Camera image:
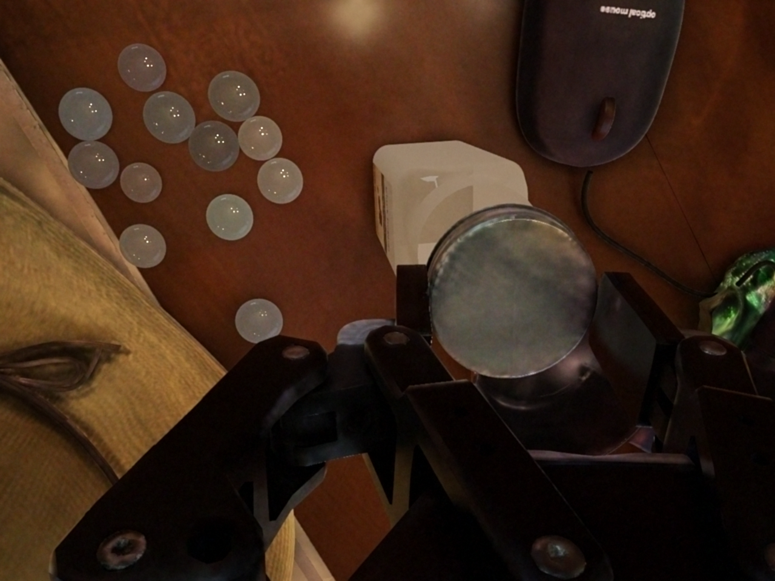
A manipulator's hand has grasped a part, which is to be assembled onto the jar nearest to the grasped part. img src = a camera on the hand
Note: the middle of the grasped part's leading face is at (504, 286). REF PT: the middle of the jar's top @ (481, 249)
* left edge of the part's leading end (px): (420, 287)
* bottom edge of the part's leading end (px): (500, 363)
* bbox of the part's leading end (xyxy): [422, 203, 587, 363]
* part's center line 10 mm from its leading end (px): (512, 299)
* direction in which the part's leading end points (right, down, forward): [-0.01, -0.32, 0.95]
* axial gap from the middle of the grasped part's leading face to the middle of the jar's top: 20 mm
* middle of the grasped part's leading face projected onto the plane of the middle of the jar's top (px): (484, 264)
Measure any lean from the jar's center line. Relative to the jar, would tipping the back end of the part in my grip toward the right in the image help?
Yes
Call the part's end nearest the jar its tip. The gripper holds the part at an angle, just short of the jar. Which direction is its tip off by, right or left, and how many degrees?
Right, 6.6 degrees
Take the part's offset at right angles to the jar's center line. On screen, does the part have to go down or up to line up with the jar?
Up
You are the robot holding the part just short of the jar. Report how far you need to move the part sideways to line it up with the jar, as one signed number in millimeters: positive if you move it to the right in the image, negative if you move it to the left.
-1 mm
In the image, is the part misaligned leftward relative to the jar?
No
